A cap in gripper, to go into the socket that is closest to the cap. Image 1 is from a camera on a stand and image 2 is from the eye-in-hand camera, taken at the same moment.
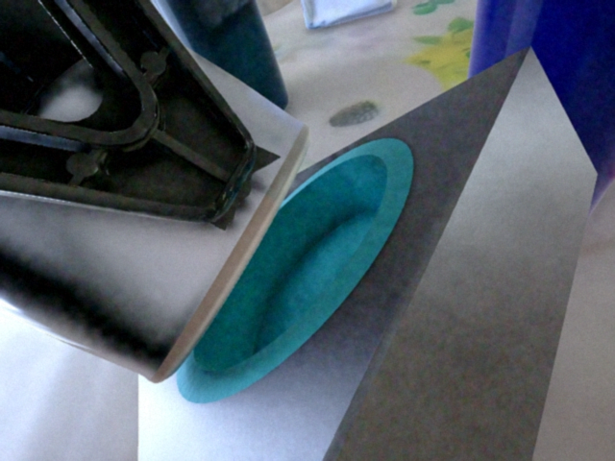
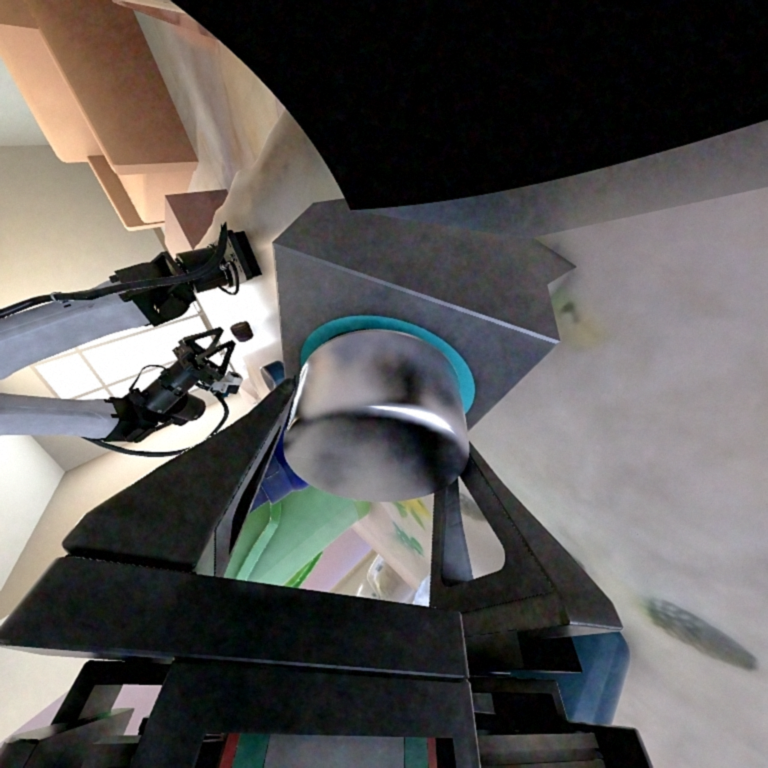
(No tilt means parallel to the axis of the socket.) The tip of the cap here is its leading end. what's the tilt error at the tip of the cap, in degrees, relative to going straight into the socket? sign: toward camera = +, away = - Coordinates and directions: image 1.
+7°
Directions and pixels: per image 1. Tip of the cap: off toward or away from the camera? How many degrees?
Toward, 7°
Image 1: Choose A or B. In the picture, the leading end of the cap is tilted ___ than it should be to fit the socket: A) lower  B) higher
B
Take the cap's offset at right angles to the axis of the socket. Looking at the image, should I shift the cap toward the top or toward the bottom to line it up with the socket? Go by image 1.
Shift it toward the top of the image.
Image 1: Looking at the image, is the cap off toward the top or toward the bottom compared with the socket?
It's off toward the bottom of the image.
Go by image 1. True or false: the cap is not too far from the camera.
True
